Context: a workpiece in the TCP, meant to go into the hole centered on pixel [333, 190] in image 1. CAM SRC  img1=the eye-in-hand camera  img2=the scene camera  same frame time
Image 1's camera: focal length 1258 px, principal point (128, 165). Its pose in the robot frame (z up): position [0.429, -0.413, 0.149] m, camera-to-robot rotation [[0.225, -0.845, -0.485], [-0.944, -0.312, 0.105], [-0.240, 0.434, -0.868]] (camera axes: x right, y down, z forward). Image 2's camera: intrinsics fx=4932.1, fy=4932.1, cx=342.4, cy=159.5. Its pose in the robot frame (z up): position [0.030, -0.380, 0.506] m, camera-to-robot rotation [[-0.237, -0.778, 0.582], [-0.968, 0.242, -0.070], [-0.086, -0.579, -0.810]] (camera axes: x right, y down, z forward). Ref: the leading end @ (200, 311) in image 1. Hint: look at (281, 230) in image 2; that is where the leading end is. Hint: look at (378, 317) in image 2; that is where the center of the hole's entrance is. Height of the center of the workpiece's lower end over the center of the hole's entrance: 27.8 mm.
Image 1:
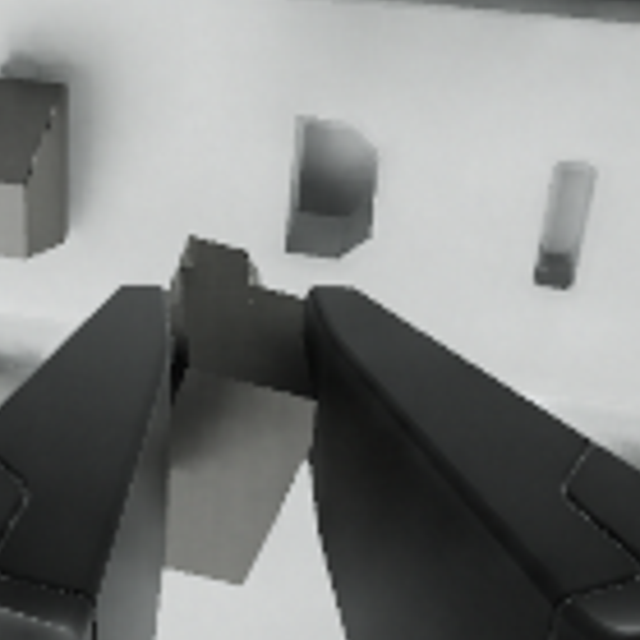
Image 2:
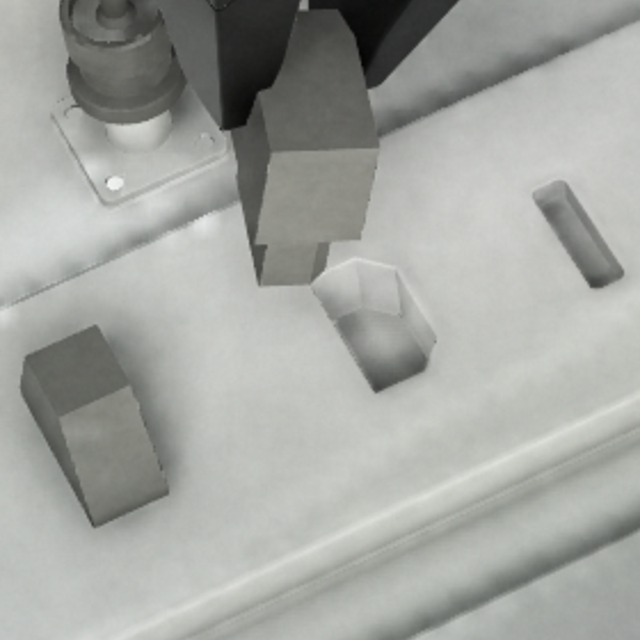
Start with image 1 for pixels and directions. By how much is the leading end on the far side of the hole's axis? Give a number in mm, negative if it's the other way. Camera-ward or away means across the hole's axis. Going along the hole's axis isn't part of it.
3.1

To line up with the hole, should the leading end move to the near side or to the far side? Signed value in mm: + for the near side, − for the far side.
3.1

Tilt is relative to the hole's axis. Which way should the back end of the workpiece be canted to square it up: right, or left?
It should be canted left.

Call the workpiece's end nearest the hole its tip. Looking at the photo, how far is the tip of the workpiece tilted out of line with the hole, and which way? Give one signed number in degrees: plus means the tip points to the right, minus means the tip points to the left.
-14°

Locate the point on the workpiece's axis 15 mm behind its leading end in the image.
(209, 402)

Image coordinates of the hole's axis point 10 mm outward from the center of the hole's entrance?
(324, 231)

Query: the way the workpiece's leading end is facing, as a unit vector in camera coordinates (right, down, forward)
[0.00, -0.45, 0.89]

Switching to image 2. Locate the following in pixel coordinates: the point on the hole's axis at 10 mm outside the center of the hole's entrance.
(371, 271)

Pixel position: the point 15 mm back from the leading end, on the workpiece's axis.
(297, 144)

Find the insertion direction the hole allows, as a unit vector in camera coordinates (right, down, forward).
[0.09, 0.58, 0.81]

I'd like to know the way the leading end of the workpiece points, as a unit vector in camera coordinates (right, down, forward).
[-0.13, 0.66, 0.74]

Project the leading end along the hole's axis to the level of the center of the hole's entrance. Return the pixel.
(303, 362)

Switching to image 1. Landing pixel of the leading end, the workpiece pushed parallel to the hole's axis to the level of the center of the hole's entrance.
(244, 189)

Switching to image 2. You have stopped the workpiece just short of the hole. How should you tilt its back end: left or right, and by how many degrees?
Left, 13°
